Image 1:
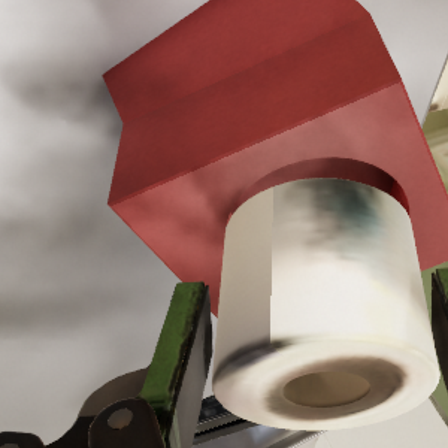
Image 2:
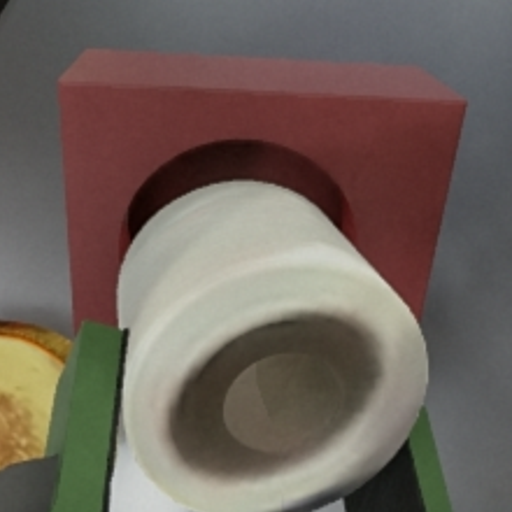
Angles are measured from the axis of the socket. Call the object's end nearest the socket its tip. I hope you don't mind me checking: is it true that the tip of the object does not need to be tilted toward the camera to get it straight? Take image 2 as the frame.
No
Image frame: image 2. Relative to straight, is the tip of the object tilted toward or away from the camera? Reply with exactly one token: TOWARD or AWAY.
AWAY
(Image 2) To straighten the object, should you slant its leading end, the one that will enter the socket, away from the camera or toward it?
toward
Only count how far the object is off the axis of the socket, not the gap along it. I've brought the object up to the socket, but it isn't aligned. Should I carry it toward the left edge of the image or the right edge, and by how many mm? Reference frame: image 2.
The right edge, 2 mm
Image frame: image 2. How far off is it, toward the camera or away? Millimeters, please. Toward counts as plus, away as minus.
-6 mm
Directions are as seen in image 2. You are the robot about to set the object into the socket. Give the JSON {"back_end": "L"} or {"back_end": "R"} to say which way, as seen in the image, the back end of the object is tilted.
{"back_end": "R"}
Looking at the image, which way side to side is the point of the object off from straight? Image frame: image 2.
Left
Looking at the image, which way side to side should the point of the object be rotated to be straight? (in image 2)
Right
